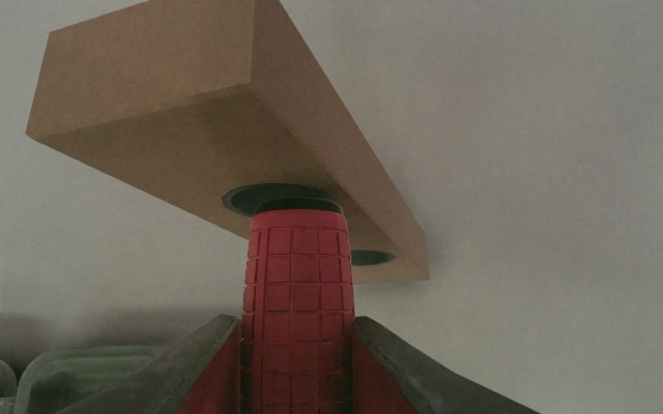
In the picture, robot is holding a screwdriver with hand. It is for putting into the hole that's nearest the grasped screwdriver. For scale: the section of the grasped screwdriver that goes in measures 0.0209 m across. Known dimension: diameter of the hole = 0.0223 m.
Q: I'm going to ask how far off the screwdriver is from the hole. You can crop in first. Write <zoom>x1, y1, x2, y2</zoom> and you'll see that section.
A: <zoom>150, 50, 510, 410</zoom>
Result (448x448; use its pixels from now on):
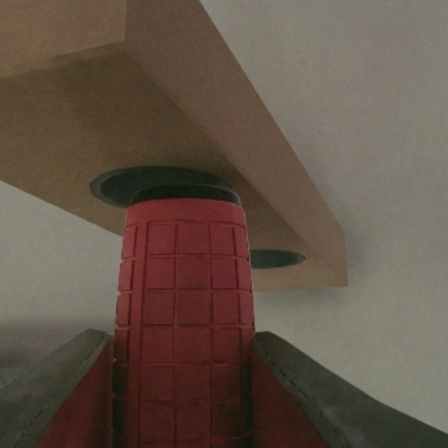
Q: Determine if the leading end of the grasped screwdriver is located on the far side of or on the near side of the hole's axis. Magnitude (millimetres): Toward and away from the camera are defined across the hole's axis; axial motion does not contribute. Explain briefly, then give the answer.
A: Leading end at (185, 188), hole at (162, 192)
Gap along the axis ≈ 2.9 mm
Pushed straight in, it lands at (186, 172)
Its miss has a component of 20.3 px to the near side
Scale that way ≈ 1.96 px/mm
Offset = 20.3 / 1.96 = 10.4 mm
Final answer: 10.4 mm to the near side
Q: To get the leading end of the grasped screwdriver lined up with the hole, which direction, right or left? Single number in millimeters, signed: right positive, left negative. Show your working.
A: Leading end at (185, 188), hole at (162, 192)
Gap along the axis ≈ 2.9 mm
Pushed straight in, it lands at (186, 172)
Its miss has a component of 23.6 px right
Scale that way ≈ 5.73 px/mm
Offset = 23.6 / 5.73 = 4.1 mm
Final answer: -4.1
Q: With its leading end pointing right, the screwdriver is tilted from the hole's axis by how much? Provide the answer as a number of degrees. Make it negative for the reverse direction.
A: -1
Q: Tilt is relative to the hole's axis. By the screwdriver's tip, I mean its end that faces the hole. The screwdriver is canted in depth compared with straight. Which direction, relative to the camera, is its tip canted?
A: Toward the camera
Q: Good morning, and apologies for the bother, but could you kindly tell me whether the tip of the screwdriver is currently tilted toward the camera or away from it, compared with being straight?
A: Toward
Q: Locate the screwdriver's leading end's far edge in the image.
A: (184, 199)
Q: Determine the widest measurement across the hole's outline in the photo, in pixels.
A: 123
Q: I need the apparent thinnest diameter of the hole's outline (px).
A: 40
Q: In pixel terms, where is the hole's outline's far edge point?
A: (162, 210)
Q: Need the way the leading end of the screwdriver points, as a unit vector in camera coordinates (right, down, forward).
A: [-0.01, -0.98, 0.20]
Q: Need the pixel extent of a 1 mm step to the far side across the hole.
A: 1.8
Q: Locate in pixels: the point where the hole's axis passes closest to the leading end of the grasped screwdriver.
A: (161, 207)
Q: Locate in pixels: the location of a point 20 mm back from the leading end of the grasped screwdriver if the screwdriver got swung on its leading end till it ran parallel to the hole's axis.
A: (183, 311)
